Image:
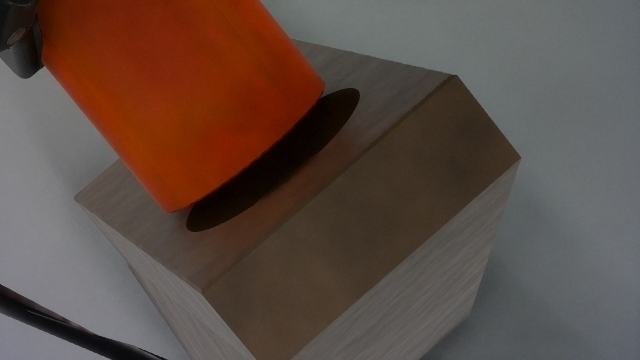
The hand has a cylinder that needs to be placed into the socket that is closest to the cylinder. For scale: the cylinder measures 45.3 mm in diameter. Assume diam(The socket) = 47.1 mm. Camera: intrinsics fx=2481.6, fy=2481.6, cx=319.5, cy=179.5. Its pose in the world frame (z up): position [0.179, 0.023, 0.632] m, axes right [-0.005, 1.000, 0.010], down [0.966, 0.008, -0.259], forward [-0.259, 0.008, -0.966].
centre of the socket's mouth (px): (272, 159)
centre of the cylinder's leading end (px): (245, 147)
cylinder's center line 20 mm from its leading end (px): (188, 77)
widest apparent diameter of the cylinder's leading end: 206 px
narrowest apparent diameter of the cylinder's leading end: 33 px
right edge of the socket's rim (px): (357, 89)
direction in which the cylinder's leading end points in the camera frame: [0.61, 0.77, 0.19]
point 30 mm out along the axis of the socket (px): (185, 51)
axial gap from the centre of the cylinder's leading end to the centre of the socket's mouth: 2.6 mm
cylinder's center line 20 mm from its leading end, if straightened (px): (188, 78)
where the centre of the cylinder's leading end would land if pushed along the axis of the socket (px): (252, 156)
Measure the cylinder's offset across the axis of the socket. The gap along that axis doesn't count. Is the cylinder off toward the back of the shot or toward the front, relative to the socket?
Toward the back
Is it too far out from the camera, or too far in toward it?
Too far out from the camera, 14.2 mm.
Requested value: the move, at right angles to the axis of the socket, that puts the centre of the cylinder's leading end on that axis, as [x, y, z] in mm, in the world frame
[4.2, 4.6, 13.1]
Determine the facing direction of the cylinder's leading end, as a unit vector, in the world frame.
[0.69, 0.62, -0.38]
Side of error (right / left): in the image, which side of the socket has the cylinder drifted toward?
Left
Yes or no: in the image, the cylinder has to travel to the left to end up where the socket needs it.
No
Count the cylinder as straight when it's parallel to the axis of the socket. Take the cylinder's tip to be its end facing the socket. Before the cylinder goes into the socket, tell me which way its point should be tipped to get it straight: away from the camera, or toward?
Away
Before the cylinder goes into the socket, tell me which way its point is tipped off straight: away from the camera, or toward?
Toward
